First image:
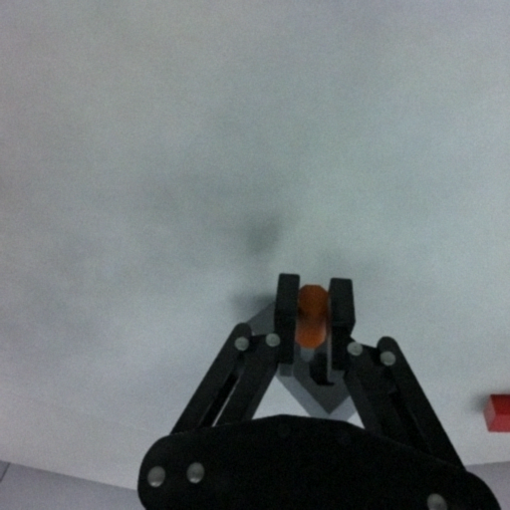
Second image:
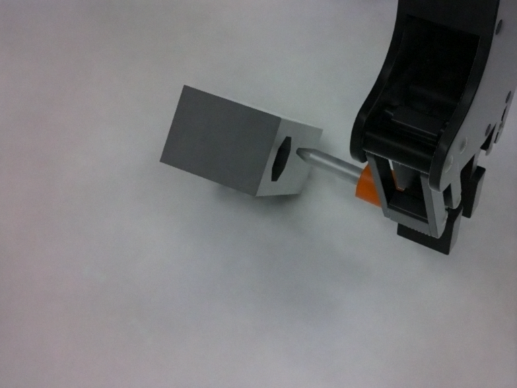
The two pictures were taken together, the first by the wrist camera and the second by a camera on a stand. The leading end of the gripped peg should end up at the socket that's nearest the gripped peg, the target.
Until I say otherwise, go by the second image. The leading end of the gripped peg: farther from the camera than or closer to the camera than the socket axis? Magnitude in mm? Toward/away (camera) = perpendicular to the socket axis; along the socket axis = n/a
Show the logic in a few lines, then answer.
The second image: leading end at [297, 150], socket at [281, 159]
The first image: leading end at [306, 360], socket at [325, 368]
Let g be the gap along the axis, d the offset away from the second image's camera, and s the offset downward in the second image
s ≈ -4.6 mm
In the second image it looks 4.2 mm out along the axis: 0.97 g + 0.25 d = 4.2
In the first image it looks -8.8 mm across the axis (right is positive): -0.65 d + 0.76 s = -8.8
Solving: g = 2.2 mm, d = 8.2 mm
=> Farther, 8.2 mm
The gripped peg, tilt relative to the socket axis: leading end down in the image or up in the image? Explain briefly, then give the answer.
Leading end at [297, 150]
20 mm back along its center line: [348, 172]
If it were straight, that would be at [350, 168]
The difference has a component of 3.8 px down in the image
At about 2.9 px/mm, that's 3.8 / 2.9 = 1.3 mm
Its rear end leans asin(1.3 / 20) = 4° that way, so its leading end points up in the image
=> Up
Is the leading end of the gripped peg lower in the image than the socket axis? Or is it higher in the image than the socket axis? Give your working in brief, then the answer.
Leading end at [297, 150], socket at [281, 159]
Gap along the axis ≈ 2.2 mm
Pushed straight in, it lands at [291, 148]
Its miss has a component of 13.4 px up in the image
Scale that way ≈ 2.88 px/mm
Offset = 13.4 / 2.88 = 4.7 mm
=> Higher
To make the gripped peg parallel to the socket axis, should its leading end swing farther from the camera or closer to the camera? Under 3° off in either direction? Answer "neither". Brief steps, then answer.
If it were straight, the gripped peg would be seen about 76° from end-on
It's seen about 72° from end-on
Its rear end leans 76 - 72 = 4° closer to the camera, so its leading end points farther from the camera
=> Closer
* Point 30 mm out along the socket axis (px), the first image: [324, 338]
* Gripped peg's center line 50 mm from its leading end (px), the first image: [312, 304]
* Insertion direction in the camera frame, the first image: [0.15, 0.65, 0.74]
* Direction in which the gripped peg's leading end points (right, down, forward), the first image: [0.06, 0.65, 0.76]
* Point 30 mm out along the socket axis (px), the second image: [363, 187]
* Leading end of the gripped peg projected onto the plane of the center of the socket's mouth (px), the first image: [306, 362]
